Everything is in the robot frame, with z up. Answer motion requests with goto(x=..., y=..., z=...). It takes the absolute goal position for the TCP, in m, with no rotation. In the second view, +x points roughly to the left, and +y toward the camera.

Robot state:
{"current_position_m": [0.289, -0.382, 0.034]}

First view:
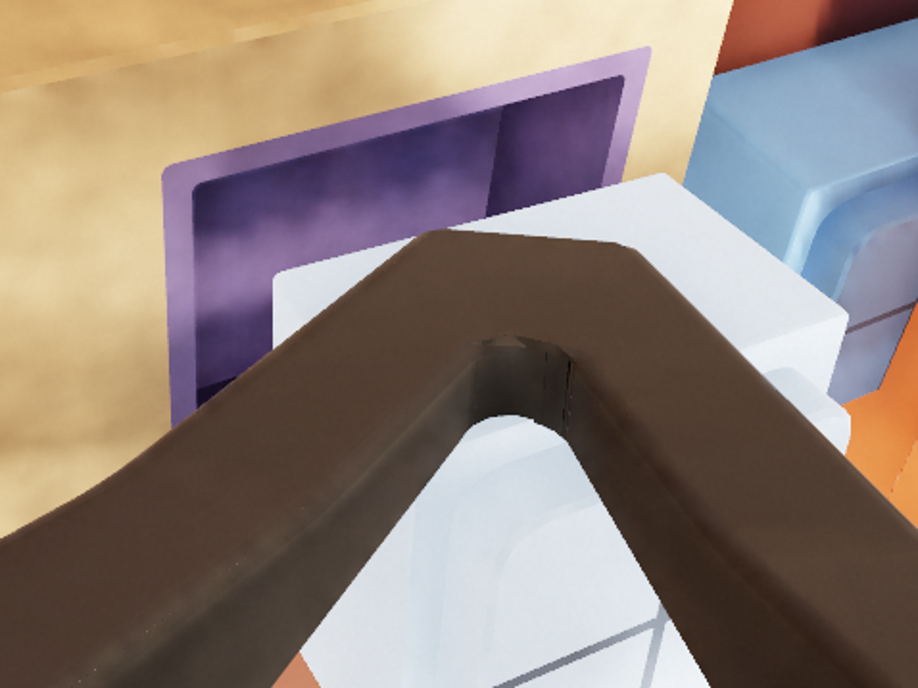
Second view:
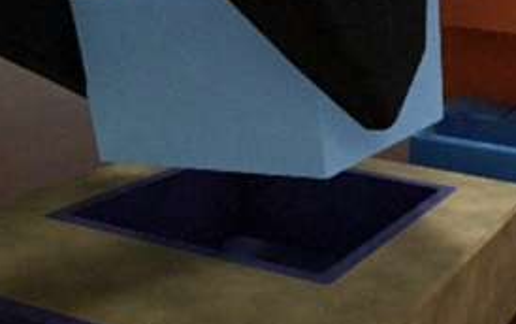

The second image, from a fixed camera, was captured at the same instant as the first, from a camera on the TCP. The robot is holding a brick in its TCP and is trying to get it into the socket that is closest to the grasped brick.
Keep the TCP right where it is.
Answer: goto(x=0.289, y=-0.382, z=0.034)
